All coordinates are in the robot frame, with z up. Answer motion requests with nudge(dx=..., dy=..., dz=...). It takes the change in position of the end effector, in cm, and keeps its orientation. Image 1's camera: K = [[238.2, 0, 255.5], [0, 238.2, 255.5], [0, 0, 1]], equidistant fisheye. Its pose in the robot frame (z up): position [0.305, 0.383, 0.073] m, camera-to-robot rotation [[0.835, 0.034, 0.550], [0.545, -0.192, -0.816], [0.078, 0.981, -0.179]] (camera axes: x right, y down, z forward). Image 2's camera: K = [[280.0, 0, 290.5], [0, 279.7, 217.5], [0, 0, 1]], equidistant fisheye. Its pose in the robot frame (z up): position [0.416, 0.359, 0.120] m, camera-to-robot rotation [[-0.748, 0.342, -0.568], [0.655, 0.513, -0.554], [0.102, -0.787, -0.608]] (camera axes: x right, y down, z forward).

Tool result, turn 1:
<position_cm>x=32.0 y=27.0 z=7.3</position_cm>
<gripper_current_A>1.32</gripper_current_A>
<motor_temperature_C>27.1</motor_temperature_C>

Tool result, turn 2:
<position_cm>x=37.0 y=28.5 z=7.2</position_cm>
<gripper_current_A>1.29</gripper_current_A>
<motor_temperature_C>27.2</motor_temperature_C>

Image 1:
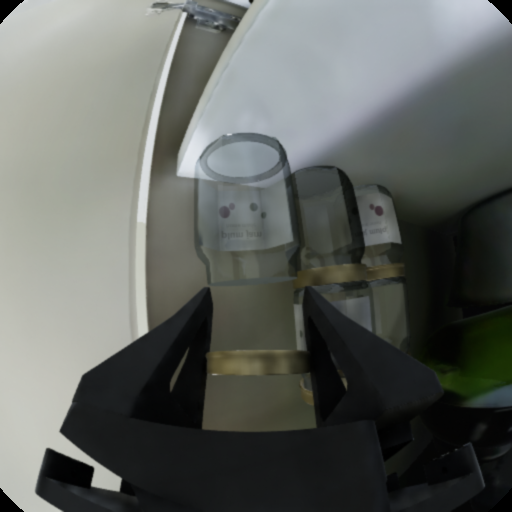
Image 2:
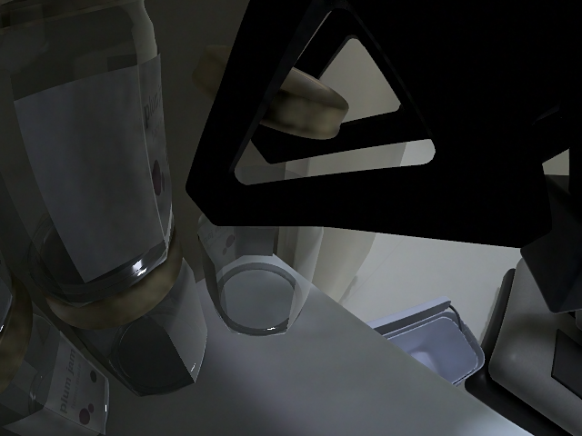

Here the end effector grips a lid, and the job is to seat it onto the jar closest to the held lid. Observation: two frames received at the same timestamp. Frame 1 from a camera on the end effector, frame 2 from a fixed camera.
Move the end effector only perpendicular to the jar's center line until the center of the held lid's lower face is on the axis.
nudge(dx=0.0, dy=0.0, dz=0.0)
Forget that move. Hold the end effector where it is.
nudge(dx=0.0, dy=0.0, dz=0.0)
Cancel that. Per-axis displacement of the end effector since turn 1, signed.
x=5.0 y=1.5 z=-0.1
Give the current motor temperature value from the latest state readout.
27.2 C
